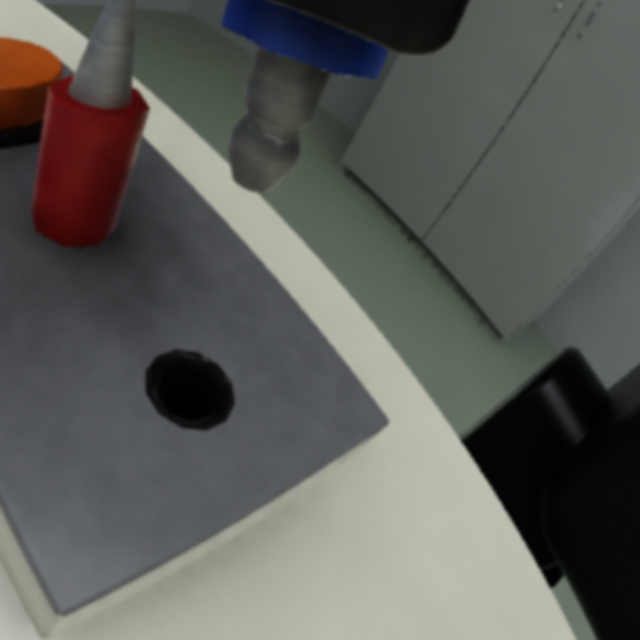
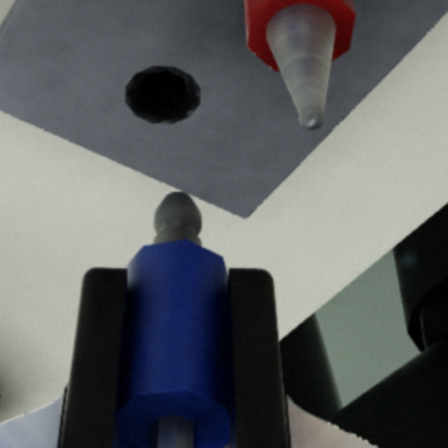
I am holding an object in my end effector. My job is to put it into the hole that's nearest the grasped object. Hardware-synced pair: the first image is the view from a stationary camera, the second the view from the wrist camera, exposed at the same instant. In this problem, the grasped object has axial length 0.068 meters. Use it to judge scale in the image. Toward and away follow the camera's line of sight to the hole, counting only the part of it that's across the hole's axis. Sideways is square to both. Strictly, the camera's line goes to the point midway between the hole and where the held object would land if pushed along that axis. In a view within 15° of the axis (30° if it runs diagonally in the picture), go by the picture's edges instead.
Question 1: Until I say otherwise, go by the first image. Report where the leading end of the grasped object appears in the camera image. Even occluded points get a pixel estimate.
(251, 182)

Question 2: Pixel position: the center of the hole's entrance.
(190, 388)

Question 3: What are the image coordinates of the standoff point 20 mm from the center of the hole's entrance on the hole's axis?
(238, 305)

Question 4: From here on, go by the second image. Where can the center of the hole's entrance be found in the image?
(162, 95)

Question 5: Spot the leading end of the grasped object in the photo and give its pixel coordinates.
(178, 201)

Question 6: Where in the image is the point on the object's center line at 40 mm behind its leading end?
(173, 393)

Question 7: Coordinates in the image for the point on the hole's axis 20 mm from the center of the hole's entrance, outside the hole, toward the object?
(160, 164)

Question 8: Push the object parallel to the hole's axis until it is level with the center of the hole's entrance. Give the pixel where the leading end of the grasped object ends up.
(180, 73)

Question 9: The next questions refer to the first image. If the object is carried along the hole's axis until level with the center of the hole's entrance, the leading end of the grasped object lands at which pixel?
(169, 356)

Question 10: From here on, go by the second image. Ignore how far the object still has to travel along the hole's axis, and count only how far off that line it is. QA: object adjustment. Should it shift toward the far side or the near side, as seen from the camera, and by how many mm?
Far side, 5.7 mm

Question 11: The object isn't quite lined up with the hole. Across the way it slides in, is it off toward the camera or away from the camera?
toward

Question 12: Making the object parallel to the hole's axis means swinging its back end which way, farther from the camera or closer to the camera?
Farther

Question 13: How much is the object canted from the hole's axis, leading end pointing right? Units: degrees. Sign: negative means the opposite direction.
0

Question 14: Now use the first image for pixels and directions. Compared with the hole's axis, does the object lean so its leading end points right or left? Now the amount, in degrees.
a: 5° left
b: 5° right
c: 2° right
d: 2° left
b

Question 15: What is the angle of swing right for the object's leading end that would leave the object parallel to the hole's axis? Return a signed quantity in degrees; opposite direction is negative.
-5

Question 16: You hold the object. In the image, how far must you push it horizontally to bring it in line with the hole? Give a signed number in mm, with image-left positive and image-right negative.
-5.5 mm

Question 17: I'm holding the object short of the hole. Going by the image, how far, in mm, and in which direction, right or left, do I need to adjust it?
5.5 mm, right
